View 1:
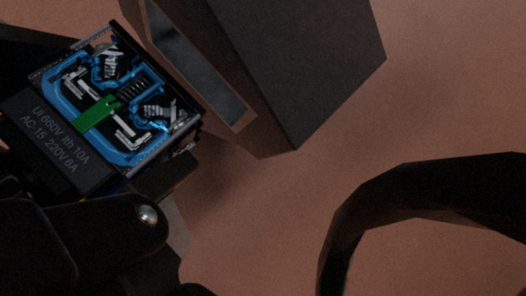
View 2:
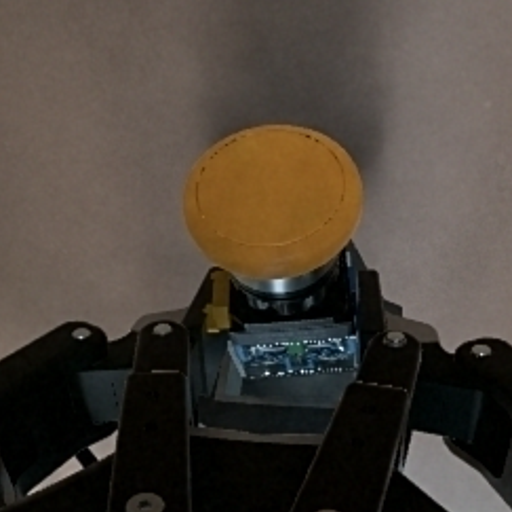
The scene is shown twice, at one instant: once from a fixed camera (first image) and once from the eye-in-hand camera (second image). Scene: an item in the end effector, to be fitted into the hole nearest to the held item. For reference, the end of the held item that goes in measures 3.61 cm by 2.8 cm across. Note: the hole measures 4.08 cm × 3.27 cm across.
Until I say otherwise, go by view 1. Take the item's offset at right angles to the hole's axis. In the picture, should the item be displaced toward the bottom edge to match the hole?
Yes

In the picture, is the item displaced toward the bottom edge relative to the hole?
No

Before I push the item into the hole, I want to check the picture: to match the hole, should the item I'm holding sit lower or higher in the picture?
lower

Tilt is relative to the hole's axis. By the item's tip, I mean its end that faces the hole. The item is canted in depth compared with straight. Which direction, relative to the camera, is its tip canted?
Away from the camera

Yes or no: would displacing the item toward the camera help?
Yes

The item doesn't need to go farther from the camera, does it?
No, it doesn't.

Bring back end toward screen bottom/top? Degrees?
Toward screen bottom, 2°

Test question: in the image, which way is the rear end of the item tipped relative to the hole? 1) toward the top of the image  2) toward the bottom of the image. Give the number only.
1
